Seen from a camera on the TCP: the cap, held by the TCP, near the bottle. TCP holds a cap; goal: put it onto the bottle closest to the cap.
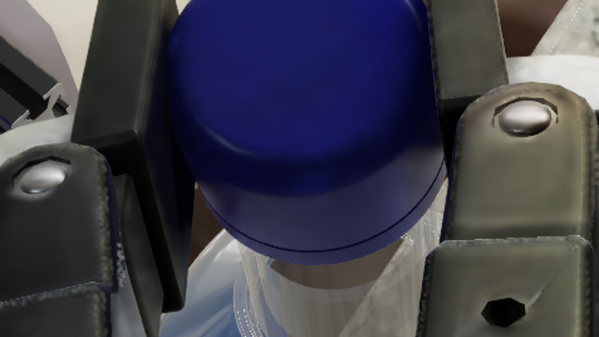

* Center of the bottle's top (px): [334, 211]
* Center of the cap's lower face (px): [321, 147]
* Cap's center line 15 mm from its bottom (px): [304, 85]
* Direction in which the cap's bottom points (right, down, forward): [0.18, 0.47, 0.86]
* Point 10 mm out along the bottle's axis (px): [327, 169]
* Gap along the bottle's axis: 14 mm
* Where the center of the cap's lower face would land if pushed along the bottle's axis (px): [331, 210]
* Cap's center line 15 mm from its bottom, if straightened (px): [309, 72]

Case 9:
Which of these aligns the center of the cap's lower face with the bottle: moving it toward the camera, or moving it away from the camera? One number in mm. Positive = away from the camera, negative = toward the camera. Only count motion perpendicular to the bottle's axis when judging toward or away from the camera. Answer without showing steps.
0

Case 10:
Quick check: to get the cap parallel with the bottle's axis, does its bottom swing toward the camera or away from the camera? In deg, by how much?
5 deg toward

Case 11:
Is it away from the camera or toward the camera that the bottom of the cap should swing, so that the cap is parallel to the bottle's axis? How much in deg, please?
5 deg toward
